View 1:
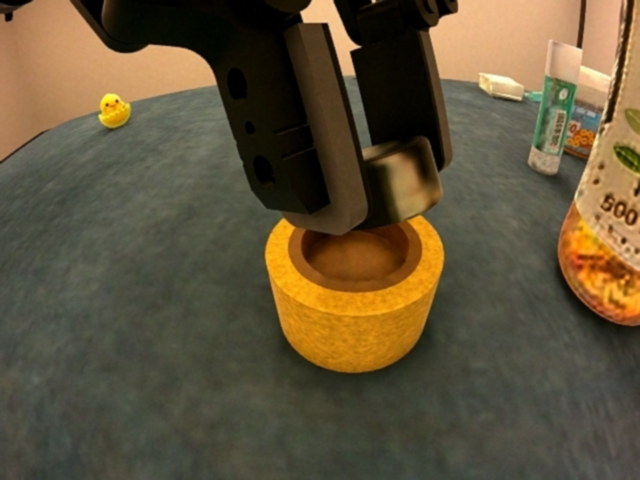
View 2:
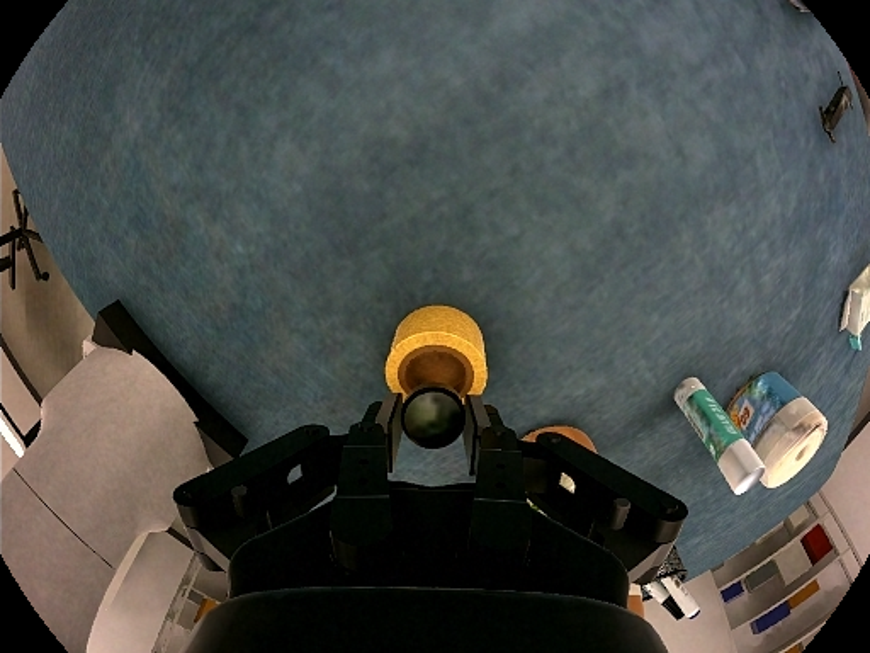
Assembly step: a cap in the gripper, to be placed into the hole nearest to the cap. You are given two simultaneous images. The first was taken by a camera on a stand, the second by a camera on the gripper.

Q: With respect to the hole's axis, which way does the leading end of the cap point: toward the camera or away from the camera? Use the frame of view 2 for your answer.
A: away
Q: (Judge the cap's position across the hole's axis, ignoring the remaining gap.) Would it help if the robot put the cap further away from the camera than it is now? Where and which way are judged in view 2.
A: No
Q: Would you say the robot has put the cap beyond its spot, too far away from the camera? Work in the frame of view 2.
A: Yes
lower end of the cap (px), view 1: [384, 208]
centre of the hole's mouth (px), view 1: [355, 241]
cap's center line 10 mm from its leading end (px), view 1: [371, 170]
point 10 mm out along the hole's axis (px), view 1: [355, 213]
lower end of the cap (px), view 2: [433, 410]
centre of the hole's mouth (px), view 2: [435, 377]
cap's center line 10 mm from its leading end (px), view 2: [432, 416]
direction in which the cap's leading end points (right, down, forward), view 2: [0.02, -0.01, 1.00]
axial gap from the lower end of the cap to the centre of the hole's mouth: 16 mm
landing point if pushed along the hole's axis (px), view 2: [435, 391]
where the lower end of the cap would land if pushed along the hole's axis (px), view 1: [379, 255]
